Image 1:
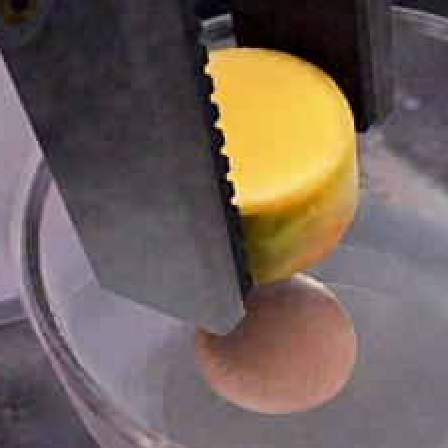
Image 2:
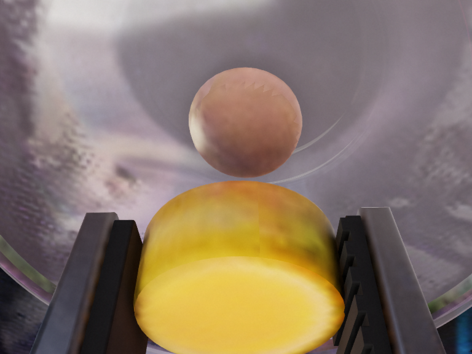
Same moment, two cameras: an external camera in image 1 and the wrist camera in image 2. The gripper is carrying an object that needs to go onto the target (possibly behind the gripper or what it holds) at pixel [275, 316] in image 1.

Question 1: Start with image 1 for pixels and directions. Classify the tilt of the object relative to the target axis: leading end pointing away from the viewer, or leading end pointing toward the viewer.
toward

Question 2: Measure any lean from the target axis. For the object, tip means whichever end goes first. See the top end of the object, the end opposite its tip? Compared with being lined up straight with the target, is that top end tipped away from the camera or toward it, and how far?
Away from the camera, 2 degrees.

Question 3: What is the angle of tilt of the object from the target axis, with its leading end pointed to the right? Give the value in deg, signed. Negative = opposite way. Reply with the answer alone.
+4

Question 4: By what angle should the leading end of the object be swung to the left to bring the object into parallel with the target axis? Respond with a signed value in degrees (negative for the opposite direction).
+4

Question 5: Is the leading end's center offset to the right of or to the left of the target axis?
left

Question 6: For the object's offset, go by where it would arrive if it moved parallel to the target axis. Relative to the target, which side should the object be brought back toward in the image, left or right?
Right

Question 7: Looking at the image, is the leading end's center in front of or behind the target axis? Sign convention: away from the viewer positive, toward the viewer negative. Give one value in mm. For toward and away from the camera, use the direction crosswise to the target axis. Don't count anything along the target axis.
+3.5

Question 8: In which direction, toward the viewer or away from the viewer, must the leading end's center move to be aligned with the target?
toward
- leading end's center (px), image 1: (245, 198)
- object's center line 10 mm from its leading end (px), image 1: (240, 147)
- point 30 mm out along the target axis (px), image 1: (279, 183)
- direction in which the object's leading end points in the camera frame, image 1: [0.07, 0.62, 0.78]
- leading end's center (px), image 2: (239, 244)
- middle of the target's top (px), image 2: (245, 143)
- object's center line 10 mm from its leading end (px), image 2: (237, 295)
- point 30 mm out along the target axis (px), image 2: (241, 253)
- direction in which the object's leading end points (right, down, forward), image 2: [0.03, -0.68, 0.74]
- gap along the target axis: 22.7 mm
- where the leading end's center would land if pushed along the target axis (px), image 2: (242, 165)
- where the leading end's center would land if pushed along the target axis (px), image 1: (244, 297)

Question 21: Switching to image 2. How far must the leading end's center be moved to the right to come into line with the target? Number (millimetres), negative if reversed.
+0.4

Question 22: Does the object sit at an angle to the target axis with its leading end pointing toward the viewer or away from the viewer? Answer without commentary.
toward

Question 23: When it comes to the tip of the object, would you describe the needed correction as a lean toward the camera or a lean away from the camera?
Away
